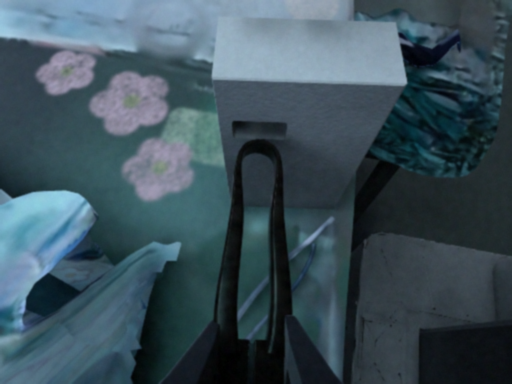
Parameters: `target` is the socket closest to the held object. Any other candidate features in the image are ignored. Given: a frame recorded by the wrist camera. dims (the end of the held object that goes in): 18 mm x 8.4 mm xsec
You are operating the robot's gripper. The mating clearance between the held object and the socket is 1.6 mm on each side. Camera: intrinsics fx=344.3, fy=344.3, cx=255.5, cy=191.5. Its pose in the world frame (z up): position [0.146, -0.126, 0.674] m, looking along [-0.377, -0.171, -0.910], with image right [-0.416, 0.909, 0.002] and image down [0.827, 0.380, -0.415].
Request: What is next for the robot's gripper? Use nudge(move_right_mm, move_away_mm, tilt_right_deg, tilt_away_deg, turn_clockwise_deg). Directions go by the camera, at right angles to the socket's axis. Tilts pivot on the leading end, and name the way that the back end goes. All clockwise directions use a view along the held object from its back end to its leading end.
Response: nudge(0.0, 0.2, 0, 0, -6)
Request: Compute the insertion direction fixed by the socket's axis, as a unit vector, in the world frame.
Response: [-0.92, -0.38, 0.00]
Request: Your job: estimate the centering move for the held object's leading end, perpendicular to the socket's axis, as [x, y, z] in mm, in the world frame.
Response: [0.0, 0.0, -0.2]
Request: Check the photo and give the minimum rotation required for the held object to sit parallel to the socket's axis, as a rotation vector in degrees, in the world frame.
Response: [0, 0, 0]
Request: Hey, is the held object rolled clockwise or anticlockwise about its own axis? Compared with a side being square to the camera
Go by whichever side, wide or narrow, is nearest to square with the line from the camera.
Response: Clockwise
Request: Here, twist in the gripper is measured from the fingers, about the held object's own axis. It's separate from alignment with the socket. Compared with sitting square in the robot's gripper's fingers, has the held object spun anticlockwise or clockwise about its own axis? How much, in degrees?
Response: 7° clockwise
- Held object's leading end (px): (259, 144)
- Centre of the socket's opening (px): (259, 130)
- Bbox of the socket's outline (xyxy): [231, 120, 287, 139]
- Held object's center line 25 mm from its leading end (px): (257, 204)
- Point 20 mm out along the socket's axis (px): (257, 176)
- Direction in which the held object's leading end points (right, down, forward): [0.03, -0.91, 0.41]
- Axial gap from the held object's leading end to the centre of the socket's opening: 6.5 mm
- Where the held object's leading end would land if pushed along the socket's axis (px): (259, 130)
